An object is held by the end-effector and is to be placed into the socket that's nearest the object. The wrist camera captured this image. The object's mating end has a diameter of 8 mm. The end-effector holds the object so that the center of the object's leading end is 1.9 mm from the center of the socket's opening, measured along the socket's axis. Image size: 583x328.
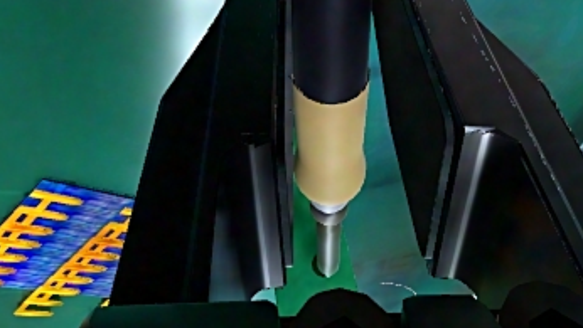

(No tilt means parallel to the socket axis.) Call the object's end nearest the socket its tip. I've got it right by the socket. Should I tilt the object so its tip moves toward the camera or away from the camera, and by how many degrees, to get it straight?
Tip toward the camera, 2°

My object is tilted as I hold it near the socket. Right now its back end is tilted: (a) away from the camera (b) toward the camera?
b

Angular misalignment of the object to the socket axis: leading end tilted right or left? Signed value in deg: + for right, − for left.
0

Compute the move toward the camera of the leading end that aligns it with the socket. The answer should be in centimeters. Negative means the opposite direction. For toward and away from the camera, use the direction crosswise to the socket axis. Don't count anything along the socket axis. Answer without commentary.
-0.46

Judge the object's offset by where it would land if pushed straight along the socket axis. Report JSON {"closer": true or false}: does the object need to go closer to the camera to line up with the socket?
{"closer": false}
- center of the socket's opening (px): (323, 264)
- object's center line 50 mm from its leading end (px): (328, 215)
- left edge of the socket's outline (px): (311, 264)
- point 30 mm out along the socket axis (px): (322, 227)
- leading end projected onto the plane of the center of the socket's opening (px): (328, 277)
